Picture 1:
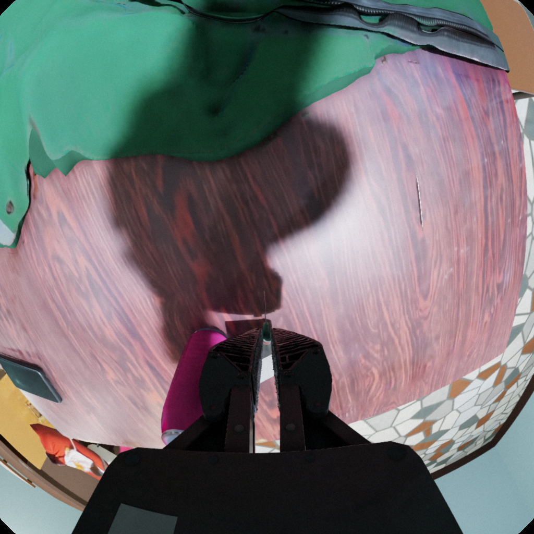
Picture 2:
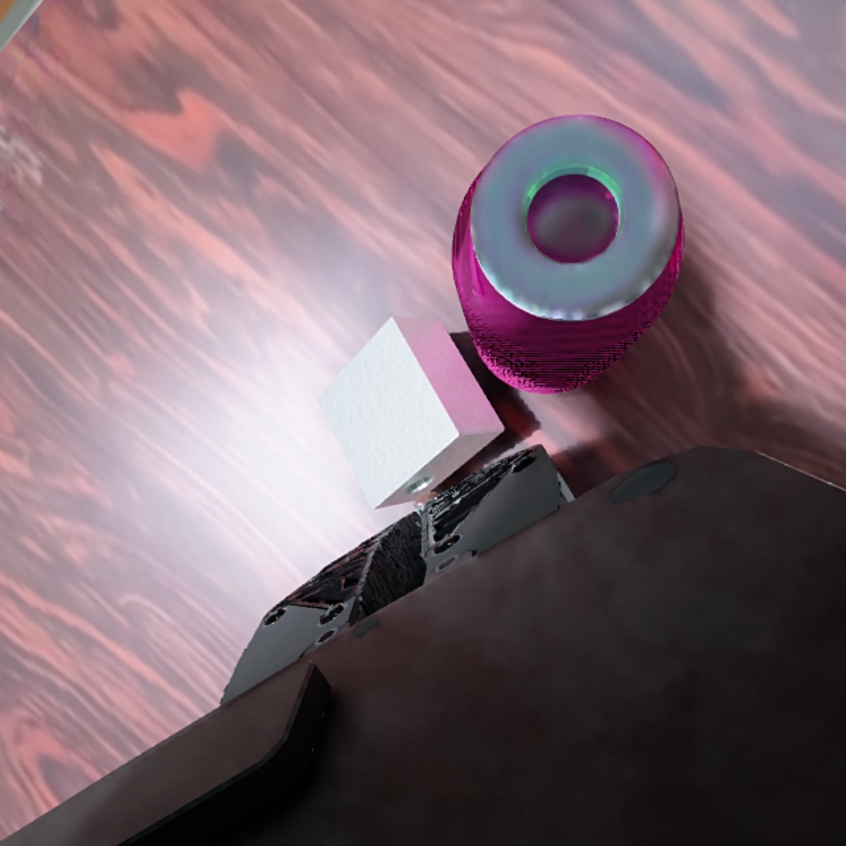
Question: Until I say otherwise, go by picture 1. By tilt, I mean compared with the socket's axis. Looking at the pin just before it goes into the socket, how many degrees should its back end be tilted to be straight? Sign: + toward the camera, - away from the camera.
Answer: +2°

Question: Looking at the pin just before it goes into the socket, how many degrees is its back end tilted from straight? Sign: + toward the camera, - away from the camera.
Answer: -2°

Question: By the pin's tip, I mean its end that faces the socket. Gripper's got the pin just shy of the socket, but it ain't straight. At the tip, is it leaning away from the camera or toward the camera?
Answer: Toward

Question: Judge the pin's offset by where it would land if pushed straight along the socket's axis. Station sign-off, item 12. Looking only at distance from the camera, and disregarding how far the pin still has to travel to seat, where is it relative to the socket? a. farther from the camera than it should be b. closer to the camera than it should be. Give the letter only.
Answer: a

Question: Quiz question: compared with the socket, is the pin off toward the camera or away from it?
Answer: Away from it

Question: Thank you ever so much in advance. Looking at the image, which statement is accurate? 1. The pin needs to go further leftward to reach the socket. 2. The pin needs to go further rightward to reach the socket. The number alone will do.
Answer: 1

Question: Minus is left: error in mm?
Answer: 0.9 mm
